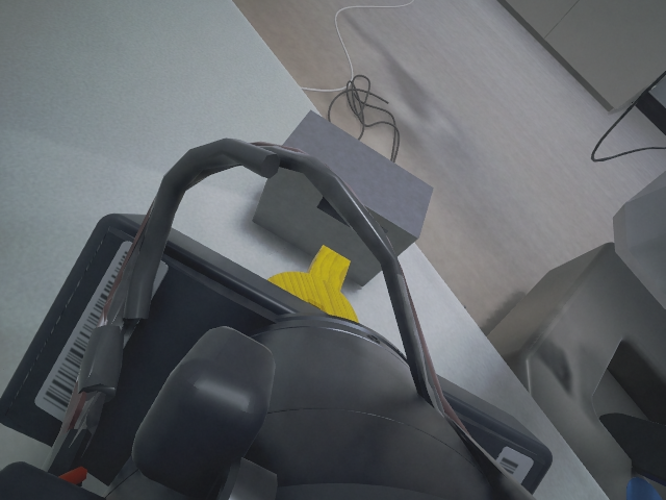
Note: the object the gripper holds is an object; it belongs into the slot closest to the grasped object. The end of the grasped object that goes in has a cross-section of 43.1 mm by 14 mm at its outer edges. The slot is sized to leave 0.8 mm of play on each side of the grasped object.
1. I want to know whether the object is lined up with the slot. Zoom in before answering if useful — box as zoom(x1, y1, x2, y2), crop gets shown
zoom(210, 150, 410, 350)
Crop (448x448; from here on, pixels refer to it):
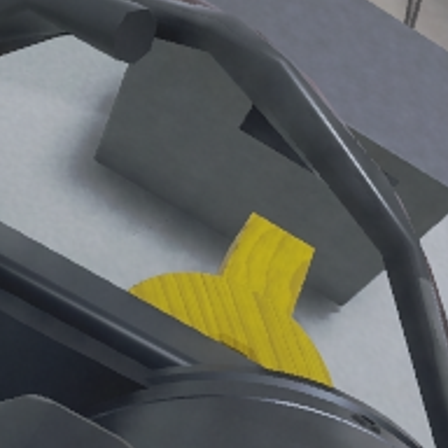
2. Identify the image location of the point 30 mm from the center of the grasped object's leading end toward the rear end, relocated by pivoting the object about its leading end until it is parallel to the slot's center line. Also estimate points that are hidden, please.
(225, 344)
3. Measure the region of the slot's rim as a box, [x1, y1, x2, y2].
[238, 94, 400, 209]
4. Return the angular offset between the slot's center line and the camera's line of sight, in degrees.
47 deg
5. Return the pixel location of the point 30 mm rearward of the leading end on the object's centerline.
(238, 327)
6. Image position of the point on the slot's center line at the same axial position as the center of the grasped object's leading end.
(275, 243)
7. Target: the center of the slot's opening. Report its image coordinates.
(317, 154)
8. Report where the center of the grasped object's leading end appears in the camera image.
(271, 247)
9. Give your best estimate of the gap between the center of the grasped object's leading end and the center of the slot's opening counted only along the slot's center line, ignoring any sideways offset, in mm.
33.5 mm
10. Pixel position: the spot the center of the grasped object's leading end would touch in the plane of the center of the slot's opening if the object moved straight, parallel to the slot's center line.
(314, 158)
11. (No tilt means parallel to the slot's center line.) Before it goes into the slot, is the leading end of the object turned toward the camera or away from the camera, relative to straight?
away
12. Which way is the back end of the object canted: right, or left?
It's canted right.
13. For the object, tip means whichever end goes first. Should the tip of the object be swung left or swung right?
It should be swung right.
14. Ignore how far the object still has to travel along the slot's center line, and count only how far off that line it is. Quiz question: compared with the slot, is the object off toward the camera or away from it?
Away from it
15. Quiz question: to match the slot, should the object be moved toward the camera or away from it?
Toward it
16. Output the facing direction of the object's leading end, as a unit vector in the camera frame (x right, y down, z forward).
[0.25, -0.57, 0.78]
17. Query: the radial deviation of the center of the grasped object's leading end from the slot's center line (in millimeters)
2.3 mm
